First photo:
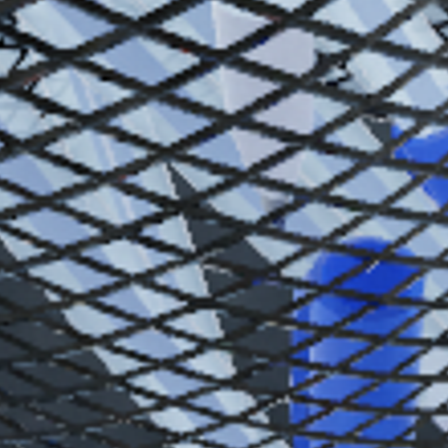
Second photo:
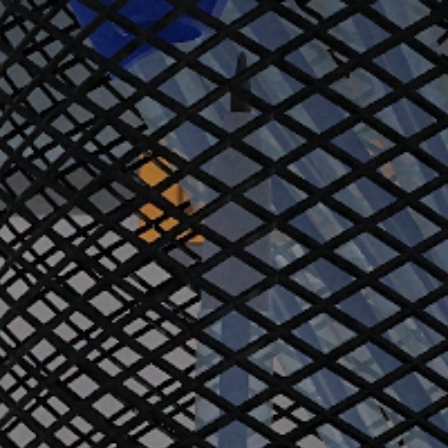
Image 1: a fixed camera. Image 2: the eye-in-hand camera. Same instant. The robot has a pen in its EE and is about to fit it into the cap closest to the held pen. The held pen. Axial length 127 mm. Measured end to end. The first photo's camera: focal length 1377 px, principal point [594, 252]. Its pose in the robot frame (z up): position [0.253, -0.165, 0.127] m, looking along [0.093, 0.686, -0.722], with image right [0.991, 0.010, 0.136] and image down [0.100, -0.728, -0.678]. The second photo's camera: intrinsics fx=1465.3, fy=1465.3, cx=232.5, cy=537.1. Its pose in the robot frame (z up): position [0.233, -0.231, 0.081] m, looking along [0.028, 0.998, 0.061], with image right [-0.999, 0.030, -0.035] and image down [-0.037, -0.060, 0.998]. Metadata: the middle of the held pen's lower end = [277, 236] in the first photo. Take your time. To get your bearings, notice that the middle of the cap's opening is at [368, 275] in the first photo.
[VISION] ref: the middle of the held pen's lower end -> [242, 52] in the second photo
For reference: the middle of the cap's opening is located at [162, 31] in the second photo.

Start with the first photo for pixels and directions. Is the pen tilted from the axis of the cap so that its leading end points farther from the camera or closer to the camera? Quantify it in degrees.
0.1° closer

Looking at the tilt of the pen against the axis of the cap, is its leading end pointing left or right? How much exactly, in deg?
0.6° right

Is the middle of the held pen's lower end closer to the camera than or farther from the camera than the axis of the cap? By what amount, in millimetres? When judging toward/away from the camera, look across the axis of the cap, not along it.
3.3 mm farther

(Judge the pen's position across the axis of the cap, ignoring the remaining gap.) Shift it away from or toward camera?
Toward

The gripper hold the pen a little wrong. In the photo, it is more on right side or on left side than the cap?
Left side
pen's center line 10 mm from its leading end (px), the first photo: [272, 146]
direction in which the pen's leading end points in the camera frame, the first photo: [-0.13, 0.68, 0.72]
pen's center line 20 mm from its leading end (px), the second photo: [237, 262]
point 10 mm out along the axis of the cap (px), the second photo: [158, 137]
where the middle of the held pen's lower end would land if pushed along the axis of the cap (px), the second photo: [242, 39]
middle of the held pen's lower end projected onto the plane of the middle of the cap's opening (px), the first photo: [278, 246]

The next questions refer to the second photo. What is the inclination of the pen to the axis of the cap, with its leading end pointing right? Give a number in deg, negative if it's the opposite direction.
-0.6

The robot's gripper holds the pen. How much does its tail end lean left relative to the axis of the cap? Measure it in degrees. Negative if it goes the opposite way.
-0.6
